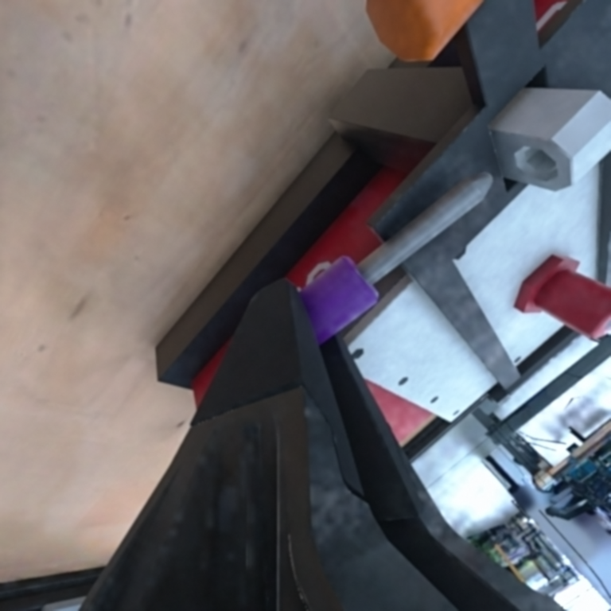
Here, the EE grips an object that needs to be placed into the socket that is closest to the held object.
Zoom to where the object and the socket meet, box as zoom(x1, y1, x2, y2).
zoom(271, 0, 611, 340)
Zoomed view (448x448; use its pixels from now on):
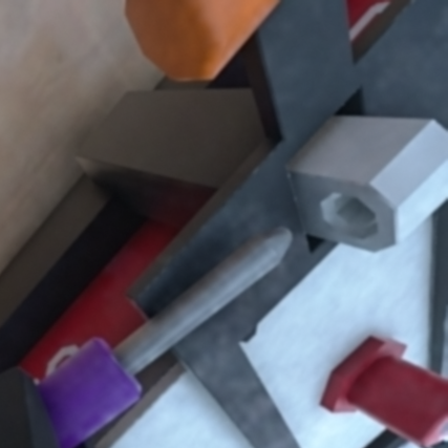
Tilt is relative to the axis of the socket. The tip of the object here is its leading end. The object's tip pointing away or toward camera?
toward
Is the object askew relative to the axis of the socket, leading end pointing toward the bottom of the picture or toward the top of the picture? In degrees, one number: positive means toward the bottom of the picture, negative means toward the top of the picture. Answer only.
8
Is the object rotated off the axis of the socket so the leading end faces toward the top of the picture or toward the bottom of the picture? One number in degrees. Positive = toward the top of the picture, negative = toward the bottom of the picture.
-8
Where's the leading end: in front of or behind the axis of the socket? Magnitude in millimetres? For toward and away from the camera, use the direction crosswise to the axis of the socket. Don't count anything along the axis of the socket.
6.6 mm in front
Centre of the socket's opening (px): (349, 216)
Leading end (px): (287, 232)
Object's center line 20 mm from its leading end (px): (184, 313)
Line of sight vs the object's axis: 70°
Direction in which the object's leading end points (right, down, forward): [0.75, -0.60, -0.29]
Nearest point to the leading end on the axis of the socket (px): (299, 266)
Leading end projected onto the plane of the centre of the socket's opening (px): (341, 178)
